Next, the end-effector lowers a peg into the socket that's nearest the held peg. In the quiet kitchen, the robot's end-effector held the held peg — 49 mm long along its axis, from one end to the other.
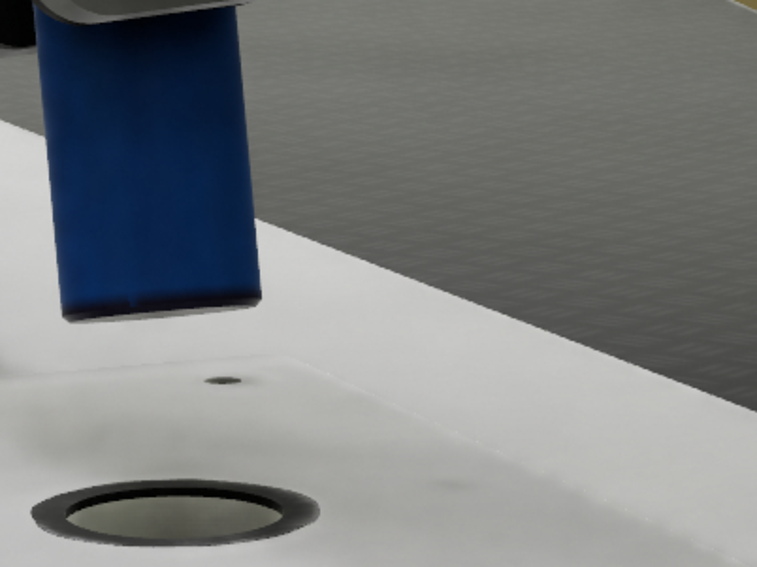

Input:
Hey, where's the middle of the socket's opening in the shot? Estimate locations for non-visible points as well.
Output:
(174, 512)
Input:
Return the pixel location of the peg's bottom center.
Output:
(162, 314)
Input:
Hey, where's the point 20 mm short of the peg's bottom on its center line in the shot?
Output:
(139, 56)
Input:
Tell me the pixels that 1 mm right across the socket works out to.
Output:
12.8
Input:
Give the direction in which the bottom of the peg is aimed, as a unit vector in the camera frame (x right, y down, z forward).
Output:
[0.09, 1.00, 0.03]
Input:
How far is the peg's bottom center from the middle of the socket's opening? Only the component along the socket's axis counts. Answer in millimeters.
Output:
15.3 mm
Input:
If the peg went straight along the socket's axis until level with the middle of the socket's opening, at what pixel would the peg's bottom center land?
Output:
(165, 506)
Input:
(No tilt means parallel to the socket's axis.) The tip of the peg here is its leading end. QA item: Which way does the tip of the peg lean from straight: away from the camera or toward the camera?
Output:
The tip leans 13° toward the camera.
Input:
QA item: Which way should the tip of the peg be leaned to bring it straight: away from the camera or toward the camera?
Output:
The tip should be leaned 13° away from the camera.
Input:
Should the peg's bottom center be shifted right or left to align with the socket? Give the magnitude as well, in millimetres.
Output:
Right, 0.7 mm
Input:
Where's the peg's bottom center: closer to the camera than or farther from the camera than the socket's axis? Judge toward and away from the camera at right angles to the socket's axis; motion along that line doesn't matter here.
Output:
Farther
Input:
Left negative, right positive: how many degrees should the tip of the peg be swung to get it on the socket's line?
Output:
-4°
